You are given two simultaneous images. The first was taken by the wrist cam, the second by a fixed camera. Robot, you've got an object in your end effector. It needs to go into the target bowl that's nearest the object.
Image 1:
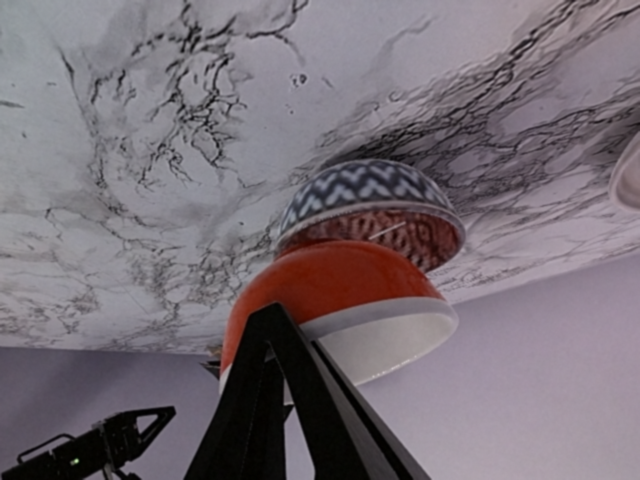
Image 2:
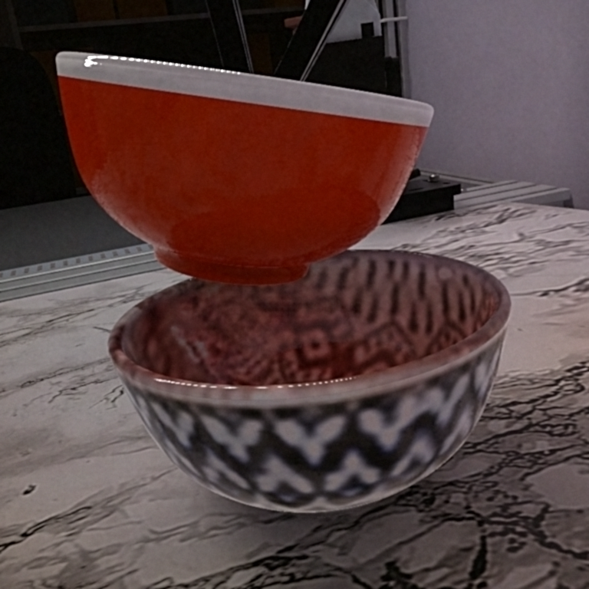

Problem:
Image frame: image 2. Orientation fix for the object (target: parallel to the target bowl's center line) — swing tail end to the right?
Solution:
no

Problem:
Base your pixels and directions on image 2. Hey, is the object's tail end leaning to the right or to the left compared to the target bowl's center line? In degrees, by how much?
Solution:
14° right

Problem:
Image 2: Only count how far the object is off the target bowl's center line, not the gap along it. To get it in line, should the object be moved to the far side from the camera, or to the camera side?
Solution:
To the camera side, 30.4 mm.

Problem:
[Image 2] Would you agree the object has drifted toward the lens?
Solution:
No
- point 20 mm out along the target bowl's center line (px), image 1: (371, 288)
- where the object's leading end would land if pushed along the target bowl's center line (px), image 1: (311, 254)
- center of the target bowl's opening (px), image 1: (367, 258)
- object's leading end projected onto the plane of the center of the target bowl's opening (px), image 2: (235, 281)
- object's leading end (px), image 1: (312, 265)
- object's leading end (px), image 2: (232, 262)
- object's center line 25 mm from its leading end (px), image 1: (324, 302)
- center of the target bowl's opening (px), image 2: (305, 299)

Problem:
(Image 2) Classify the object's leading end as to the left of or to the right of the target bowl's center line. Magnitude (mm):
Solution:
22.1 mm left
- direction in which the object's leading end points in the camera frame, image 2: [-0.13, 0.95, 0.29]
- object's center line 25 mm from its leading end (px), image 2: (239, 191)
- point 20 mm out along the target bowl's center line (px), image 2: (297, 236)

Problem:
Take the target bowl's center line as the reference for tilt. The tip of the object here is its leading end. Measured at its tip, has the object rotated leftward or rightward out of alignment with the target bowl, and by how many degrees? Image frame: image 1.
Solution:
Leftward, 13°

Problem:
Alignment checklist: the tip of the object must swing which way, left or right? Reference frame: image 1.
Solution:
right

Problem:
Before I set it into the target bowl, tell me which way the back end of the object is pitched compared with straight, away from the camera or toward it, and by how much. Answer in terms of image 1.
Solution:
Toward the camera by 7°

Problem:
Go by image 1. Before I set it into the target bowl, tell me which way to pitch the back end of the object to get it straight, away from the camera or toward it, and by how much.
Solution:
Away from the camera by 7°
